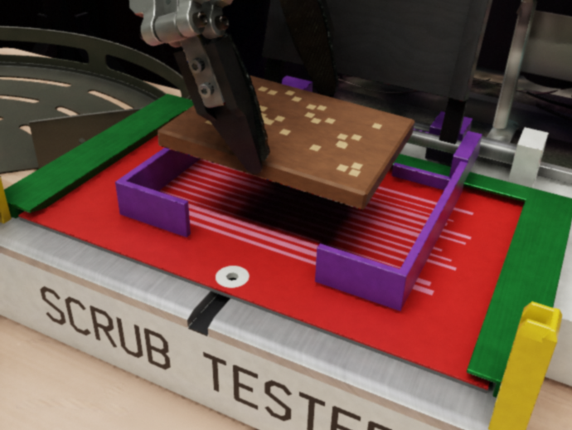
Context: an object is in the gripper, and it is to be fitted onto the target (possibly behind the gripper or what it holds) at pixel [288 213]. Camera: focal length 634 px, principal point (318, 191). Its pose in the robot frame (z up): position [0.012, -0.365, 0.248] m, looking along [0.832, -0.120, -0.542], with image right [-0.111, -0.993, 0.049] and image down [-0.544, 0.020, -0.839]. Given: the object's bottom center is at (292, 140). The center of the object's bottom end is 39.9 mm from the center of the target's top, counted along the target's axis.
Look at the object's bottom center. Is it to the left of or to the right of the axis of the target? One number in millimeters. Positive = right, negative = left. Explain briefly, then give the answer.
Bottom at (292, 140), target at (288, 213)
Gap along the axis ≈ 39.9 mm
Pushed straight on, it lands at (290, 207)
Its miss has a component of 1.4 px right
Scale that way ≈ 1.91 px/mm
Offset = 1.4 / 1.91 = 0.7 mm
So: +0.7

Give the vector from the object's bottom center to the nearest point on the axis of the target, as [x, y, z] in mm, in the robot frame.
[-6.0, 1.2, 0.0]

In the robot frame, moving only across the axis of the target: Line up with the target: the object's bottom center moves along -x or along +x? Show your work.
Move right ≈ -0.7 mm, along [-0.09, -1.00, 0.00]
Move to the far side ≈ -6.1 mm, along [1.00, -0.09, 0.00]
x: -0.7 × -0.09 + -6.1 × 1.0 = -6.0 mm
So: -x

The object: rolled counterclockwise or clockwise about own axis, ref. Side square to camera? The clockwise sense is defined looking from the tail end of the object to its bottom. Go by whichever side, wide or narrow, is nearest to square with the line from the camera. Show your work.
Across its bottom, its midline runs from (201, 113) to (390, 169)
Square to the camera, that would run from (188, 130) to (394, 150)
So it's rolled about 22° clockwise
So: Clockwise

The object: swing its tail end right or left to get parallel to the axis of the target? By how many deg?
Left, 3 deg

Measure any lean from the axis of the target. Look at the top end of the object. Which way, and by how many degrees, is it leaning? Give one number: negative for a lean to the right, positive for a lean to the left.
-3°

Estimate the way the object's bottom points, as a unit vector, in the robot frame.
[0.02, 0.05, -1.00]

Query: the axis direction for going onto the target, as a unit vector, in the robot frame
[0.00, 0.00, -1.00]

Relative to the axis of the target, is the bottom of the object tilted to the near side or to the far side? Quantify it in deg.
Far side, 1 deg

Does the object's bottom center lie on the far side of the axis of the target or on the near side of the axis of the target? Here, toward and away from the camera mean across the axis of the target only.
Far side

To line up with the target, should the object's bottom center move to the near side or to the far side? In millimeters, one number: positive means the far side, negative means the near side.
-6.1

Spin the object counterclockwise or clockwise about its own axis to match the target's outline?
Clockwise
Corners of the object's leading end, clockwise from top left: (156, 146), (238, 86), (412, 134), (363, 212)
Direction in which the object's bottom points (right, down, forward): [-0.10, 0.83, 0.55]
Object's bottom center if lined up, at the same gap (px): (290, 146)
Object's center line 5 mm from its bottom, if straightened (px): (292, 131)
